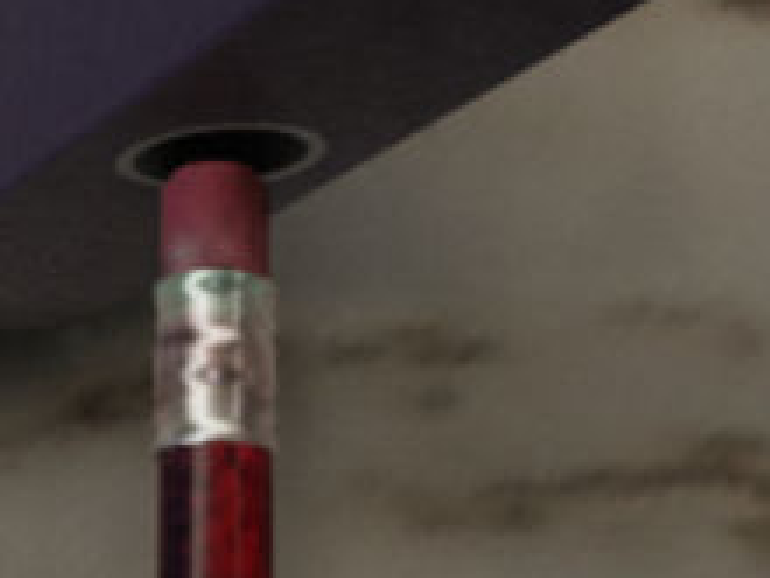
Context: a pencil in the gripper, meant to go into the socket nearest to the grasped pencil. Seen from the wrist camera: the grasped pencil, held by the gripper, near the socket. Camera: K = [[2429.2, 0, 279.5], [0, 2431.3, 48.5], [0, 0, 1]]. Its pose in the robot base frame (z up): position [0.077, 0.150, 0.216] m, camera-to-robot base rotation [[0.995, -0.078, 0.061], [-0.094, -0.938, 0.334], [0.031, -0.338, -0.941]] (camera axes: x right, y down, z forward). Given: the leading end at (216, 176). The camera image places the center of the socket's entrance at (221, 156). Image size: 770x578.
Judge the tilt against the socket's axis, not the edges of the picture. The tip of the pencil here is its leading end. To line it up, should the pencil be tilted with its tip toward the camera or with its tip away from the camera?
Tilt it 5° with its tip toward the camera.
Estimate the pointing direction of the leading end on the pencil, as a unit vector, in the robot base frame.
[0.09, 0.99, -0.08]
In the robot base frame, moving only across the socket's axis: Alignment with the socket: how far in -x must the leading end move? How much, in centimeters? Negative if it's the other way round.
-0.1
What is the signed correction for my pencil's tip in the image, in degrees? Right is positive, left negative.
-5°
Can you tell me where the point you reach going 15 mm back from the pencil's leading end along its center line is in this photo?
(215, 391)
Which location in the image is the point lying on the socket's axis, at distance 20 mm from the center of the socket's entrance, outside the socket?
(246, 435)
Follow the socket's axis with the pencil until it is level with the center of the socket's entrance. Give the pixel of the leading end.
(211, 122)
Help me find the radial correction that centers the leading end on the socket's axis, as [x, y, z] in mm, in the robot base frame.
[0.8, 0.0, -8.1]
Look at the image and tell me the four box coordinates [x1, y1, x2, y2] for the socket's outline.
[132, 128, 309, 183]
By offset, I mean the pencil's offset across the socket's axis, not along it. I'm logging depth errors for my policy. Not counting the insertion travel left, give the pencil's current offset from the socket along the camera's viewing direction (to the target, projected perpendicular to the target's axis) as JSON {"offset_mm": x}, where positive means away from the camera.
{"offset_mm": -8}
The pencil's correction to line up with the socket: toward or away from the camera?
Away
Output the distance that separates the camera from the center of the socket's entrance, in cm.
17.3 cm
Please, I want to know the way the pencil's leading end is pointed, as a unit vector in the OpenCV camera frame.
[-0.01, -0.91, 0.41]
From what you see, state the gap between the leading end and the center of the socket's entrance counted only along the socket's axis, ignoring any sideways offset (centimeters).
0.4
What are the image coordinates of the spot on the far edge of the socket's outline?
(223, 182)
